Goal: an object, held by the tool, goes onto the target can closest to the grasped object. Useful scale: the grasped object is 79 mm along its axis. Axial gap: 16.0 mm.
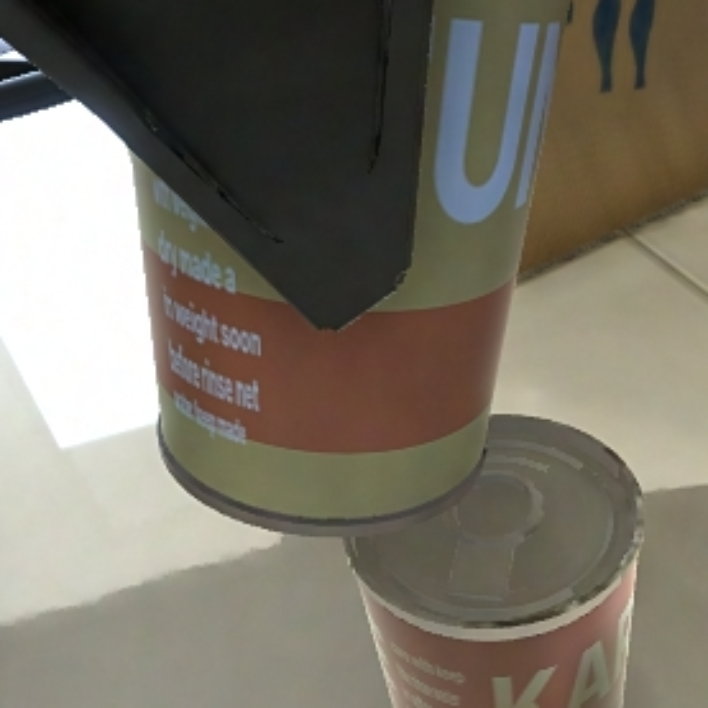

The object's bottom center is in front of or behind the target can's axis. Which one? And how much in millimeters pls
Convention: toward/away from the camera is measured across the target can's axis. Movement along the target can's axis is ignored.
behind, 7.3 mm
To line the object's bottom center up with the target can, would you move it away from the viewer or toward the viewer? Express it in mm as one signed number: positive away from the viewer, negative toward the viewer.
-7.3
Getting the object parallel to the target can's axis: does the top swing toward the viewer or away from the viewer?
toward
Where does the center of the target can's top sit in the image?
(491, 504)
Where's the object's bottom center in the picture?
(328, 433)
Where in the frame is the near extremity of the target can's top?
(524, 624)
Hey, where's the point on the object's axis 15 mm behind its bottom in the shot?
(332, 353)
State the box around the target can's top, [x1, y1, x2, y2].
[342, 412, 645, 627]
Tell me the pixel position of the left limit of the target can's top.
(340, 530)
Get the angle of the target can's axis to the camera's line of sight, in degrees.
46°
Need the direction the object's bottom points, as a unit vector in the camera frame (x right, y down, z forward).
[-0.14, 0.78, 0.61]
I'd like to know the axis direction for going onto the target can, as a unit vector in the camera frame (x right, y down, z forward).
[0.09, 0.72, 0.68]
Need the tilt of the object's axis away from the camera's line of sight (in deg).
56°
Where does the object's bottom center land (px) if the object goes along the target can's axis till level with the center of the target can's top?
(346, 501)
